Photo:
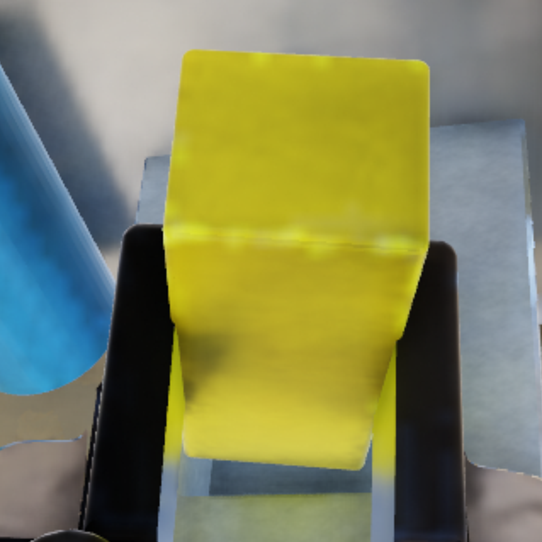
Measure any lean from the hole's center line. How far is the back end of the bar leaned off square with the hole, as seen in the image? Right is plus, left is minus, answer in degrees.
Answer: 10°
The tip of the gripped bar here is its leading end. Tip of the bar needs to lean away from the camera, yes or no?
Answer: No
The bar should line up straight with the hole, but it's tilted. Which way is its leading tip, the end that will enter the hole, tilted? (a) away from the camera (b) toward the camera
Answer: a
